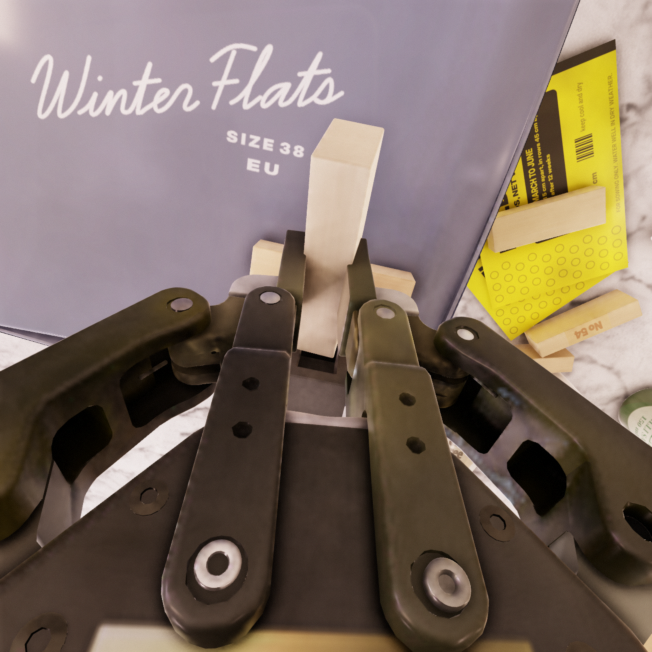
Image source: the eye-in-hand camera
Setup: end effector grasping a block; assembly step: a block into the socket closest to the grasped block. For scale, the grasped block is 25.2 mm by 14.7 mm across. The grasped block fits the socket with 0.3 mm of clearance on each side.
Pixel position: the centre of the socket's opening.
(319, 353)
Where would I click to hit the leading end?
(322, 330)
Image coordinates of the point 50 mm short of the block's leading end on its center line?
(338, 224)
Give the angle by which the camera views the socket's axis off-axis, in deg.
61 degrees
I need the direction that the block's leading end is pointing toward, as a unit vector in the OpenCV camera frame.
[-0.10, 0.66, 0.75]
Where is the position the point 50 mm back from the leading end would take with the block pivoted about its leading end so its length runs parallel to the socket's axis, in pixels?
(348, 204)
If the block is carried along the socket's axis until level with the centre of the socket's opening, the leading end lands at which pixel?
(319, 345)
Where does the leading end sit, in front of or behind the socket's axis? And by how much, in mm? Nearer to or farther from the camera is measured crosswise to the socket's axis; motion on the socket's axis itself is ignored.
Behind, 6 mm
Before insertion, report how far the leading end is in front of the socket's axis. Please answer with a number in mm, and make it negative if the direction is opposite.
-6
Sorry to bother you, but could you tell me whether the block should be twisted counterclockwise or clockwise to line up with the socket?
Counterclockwise
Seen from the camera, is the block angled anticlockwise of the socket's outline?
No
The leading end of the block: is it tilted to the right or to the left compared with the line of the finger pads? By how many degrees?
Right, 1 degree
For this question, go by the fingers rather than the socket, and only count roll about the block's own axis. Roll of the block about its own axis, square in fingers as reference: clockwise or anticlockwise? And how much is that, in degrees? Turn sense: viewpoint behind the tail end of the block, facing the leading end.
Clockwise, 12 degrees
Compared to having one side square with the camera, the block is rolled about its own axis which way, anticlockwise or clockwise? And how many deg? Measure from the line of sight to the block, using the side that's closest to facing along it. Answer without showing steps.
Clockwise, 7 degrees
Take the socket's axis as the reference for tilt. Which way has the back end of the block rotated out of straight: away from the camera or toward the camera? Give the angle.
Toward the camera, 23°
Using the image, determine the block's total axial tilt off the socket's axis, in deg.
23 degrees
